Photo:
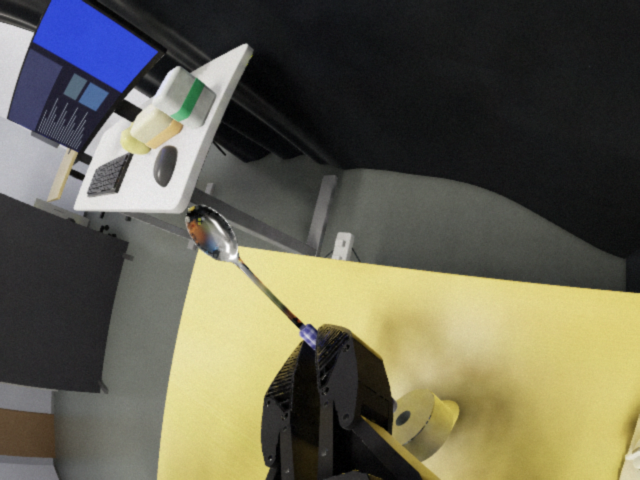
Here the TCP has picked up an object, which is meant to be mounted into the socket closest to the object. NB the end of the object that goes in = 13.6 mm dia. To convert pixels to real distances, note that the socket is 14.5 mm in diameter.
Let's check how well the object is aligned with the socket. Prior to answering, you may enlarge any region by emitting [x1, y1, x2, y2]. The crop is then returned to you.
[370, 370, 470, 470]
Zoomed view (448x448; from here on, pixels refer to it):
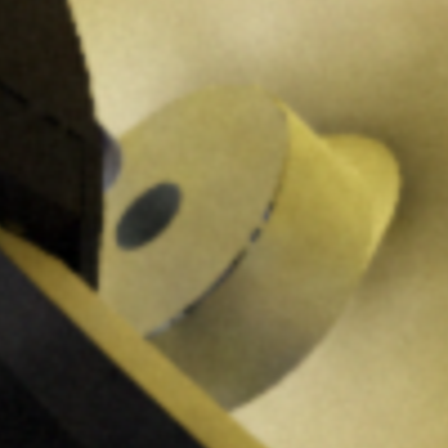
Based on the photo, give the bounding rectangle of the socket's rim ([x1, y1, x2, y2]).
[114, 181, 181, 250]
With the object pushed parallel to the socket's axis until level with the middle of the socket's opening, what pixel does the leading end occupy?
(133, 205)
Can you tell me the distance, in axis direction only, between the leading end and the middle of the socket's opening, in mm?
8 mm
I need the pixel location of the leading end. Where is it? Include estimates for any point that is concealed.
(104, 181)
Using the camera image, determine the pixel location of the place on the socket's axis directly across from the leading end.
(118, 191)
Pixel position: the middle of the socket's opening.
(148, 215)
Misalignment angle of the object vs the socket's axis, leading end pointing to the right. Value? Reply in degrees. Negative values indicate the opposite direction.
0
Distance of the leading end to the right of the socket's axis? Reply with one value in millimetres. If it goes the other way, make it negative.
0
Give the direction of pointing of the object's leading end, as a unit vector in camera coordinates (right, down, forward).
[0.68, 0.73, 0.09]
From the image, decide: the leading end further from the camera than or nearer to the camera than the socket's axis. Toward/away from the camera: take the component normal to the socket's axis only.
Further
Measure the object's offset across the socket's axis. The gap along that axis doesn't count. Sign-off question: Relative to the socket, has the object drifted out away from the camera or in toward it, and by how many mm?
Out away from the camera, 6 mm
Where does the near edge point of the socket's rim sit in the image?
(165, 229)
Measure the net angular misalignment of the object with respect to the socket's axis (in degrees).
8°
